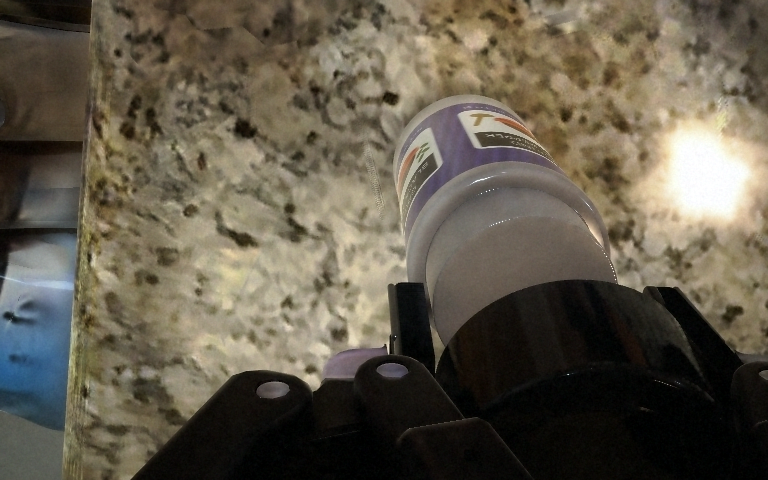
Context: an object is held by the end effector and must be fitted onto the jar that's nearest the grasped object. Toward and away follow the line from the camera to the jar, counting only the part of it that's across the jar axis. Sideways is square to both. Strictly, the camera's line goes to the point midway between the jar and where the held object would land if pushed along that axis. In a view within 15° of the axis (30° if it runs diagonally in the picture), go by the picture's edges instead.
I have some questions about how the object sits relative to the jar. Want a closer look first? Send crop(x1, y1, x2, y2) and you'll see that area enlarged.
crop(348, 60, 768, 480)
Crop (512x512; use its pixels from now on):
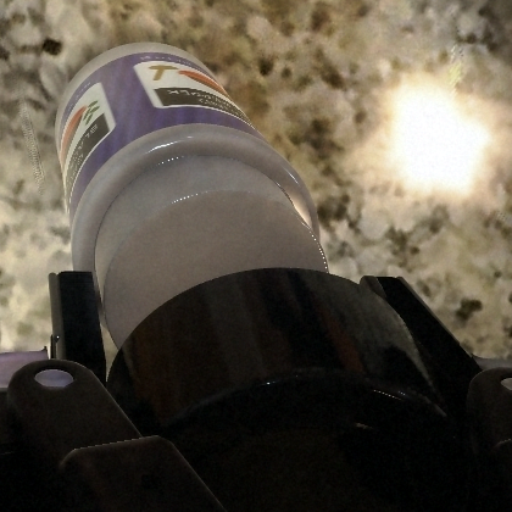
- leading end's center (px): (259, 392)
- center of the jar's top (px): (216, 297)
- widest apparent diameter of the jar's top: 230 px
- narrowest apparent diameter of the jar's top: 200 px
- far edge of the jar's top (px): (256, 387)
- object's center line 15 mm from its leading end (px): (282, 471)
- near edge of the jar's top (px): (173, 200)
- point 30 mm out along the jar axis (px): (258, 390)
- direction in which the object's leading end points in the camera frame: [-0.01, -0.54, 0.84]
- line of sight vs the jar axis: 28°
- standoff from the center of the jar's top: 27.5 mm
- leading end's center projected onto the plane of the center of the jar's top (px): (221, 307)
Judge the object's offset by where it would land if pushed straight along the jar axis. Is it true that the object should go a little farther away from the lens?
No
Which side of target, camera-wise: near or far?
Far.
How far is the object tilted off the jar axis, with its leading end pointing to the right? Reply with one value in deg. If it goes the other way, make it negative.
5
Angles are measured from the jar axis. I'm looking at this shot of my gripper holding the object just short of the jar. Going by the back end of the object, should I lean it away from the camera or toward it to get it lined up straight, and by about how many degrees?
Toward the camera, 10°
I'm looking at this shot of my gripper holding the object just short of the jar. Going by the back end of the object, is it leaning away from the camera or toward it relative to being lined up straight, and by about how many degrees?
Away from the camera, 10°
